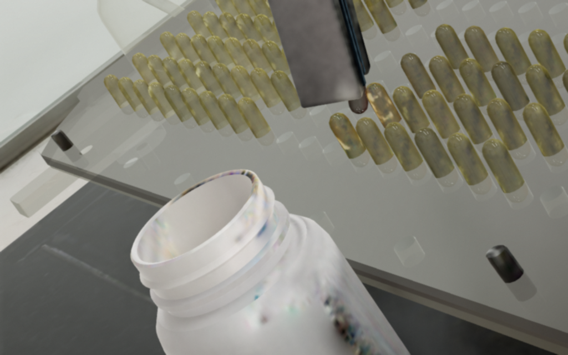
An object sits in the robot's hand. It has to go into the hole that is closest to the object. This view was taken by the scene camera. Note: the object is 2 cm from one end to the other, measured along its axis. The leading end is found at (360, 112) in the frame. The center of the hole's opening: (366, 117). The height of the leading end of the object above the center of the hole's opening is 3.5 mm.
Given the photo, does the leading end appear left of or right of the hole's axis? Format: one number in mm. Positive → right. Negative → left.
-1
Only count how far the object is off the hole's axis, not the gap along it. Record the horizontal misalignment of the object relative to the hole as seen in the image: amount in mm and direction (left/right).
1 mm left
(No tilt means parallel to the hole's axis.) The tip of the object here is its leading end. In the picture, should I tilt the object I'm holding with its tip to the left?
No
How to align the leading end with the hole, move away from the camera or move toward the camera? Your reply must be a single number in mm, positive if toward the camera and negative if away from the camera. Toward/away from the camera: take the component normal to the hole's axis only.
-2
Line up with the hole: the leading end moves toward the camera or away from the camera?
Away
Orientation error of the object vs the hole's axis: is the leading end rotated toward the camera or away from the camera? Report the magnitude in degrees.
Away, 8°
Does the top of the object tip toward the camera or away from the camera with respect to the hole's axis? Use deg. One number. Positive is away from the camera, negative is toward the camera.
-8
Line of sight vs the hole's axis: 68°
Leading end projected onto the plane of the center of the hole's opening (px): (365, 121)
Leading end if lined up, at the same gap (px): (360, 109)
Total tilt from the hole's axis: 20°
